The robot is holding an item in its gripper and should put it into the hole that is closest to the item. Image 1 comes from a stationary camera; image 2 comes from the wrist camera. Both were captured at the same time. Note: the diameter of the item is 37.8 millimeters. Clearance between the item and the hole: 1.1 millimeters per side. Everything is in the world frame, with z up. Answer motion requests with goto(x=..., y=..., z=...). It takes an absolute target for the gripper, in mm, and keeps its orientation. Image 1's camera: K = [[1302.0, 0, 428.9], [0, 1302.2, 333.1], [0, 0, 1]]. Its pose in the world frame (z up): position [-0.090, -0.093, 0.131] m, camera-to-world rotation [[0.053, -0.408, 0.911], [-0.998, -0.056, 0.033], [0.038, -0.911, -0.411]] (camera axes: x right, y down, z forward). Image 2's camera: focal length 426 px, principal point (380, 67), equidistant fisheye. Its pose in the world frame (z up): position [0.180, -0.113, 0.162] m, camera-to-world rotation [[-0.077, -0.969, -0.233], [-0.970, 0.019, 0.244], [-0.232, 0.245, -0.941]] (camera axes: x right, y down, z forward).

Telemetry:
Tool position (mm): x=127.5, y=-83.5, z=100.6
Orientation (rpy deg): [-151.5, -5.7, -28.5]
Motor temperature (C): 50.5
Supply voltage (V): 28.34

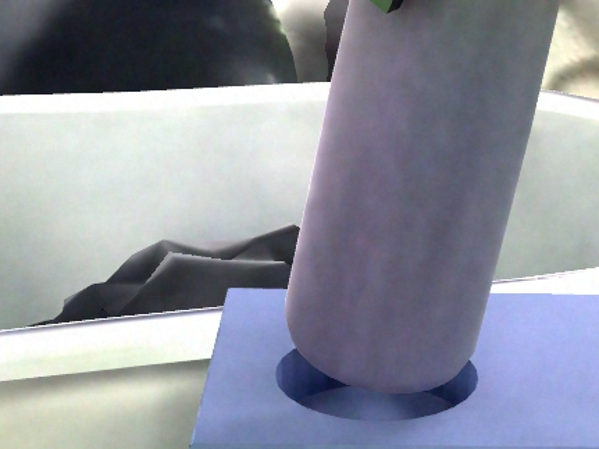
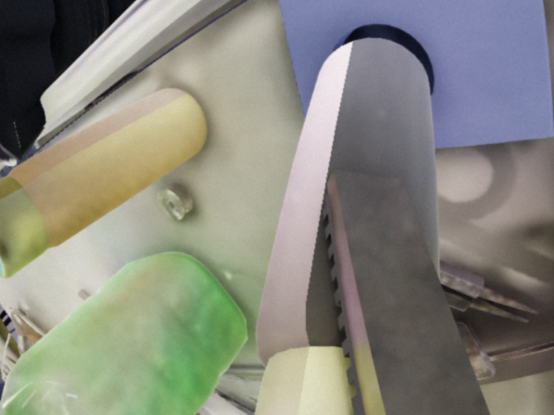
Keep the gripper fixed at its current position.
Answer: goto(x=127.5, y=-83.5, z=100.6)

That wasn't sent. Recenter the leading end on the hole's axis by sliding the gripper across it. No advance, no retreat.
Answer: goto(x=127.6, y=-83.4, z=100.6)

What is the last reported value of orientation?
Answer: [-151.5, -5.7, -28.5]
